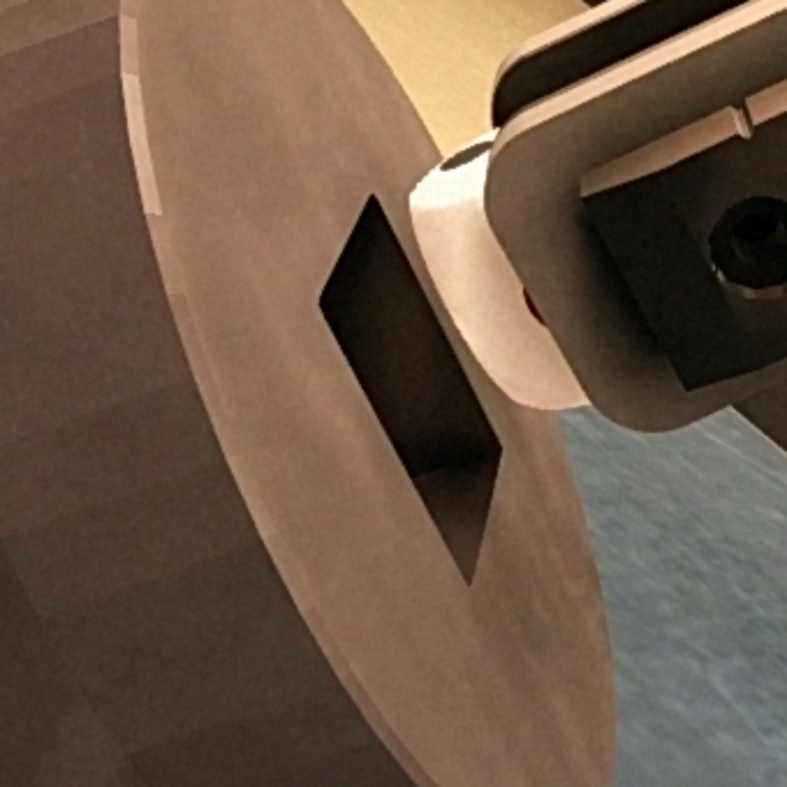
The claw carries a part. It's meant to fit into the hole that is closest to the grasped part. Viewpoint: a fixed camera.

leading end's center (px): (466,299)
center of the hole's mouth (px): (420,383)
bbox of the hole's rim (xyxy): [315, 189, 503, 591]
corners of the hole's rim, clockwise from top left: (372,189), (503,448), (470,591), (315,302)
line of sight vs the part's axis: 79°
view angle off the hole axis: 73°
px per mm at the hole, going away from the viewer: 4.2
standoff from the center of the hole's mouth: 5.0 mm
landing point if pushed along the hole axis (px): (400,323)
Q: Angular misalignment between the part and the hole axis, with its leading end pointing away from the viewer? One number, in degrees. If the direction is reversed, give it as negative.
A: -3
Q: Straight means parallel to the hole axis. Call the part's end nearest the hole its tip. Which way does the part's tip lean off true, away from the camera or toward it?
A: Toward
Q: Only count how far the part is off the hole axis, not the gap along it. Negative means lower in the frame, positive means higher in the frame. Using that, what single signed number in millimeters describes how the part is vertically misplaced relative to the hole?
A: +4.4 mm
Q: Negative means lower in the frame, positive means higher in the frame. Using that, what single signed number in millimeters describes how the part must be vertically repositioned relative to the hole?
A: -4.4 mm
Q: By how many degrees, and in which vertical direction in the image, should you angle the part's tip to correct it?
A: 6° up
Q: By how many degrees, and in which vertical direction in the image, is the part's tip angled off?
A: 6° down
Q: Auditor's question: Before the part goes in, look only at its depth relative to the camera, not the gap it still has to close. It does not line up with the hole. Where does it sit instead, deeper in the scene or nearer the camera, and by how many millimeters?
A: Deeper in the scene, 1.0 mm
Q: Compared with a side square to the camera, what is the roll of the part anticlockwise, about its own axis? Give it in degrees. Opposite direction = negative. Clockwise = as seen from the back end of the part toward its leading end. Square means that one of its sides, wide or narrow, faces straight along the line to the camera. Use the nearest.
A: 16
